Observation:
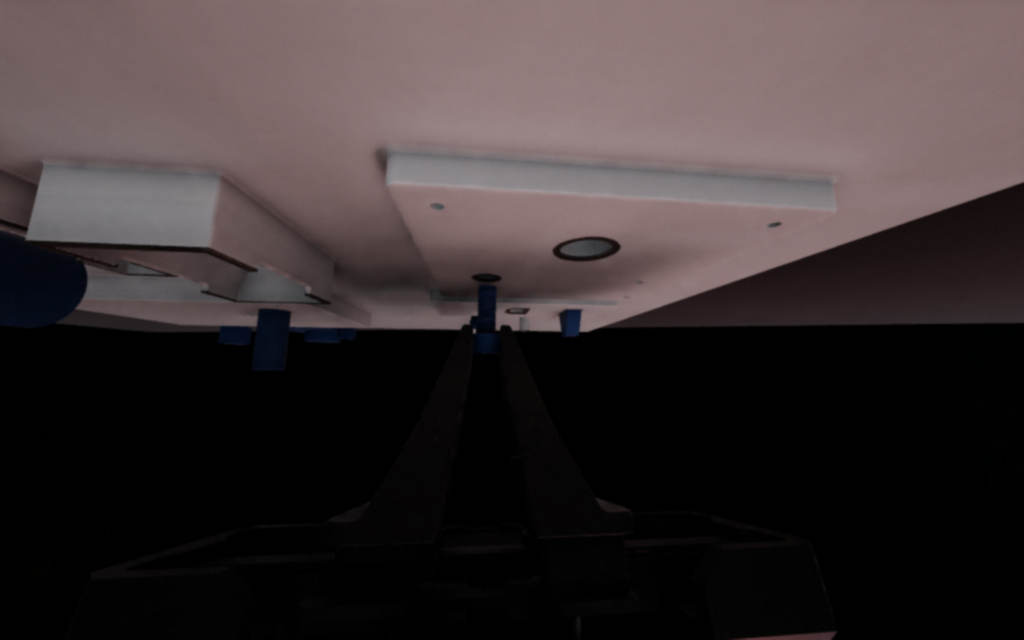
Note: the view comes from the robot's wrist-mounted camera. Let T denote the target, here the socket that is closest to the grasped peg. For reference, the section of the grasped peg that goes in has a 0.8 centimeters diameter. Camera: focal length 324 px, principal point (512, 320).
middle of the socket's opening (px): (486, 278)
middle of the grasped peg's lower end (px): (487, 286)
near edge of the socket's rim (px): (486, 275)
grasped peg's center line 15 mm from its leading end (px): (486, 321)
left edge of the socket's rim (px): (476, 277)
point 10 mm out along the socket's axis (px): (486, 300)
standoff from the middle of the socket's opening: 4.7 mm
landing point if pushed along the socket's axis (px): (487, 276)
